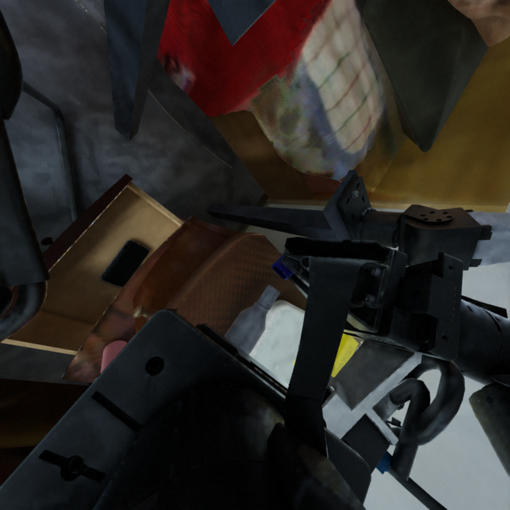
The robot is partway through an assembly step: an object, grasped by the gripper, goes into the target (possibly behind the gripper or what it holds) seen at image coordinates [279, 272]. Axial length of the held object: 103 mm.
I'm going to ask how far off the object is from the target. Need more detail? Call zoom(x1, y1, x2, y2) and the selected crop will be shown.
zoom(200, 240, 300, 340)
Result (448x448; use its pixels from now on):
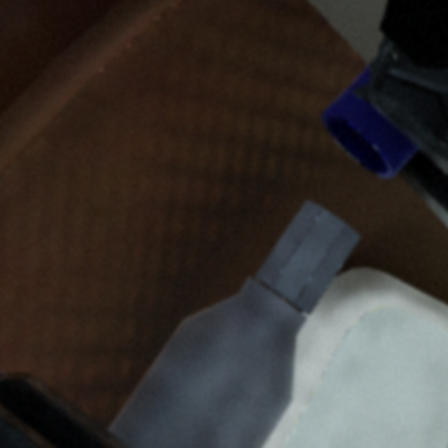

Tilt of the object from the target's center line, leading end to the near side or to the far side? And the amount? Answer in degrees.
2.7° to the near side

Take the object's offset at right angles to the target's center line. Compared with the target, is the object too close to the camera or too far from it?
Too far

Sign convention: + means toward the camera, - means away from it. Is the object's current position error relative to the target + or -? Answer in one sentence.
The error is -.

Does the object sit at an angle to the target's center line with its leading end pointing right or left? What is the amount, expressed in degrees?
9.3° left

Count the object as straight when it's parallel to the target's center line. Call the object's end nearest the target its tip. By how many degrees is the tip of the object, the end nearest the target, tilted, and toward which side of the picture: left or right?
9.3° to the left

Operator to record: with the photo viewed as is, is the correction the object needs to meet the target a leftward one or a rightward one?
Leftward

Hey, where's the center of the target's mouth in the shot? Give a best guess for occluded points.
(356, 145)

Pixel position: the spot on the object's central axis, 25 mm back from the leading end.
(262, 325)

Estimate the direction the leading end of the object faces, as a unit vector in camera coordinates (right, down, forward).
[0.57, -0.79, 0.23]

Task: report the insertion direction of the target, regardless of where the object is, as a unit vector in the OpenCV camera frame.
[0.70, -0.68, 0.25]

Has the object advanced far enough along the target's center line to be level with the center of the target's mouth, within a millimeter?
no

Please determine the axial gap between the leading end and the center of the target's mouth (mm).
10.9

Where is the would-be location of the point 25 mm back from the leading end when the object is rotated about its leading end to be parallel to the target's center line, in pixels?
(246, 312)

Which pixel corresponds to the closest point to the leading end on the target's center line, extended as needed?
(317, 185)

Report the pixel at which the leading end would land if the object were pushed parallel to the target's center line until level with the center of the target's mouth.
(368, 181)
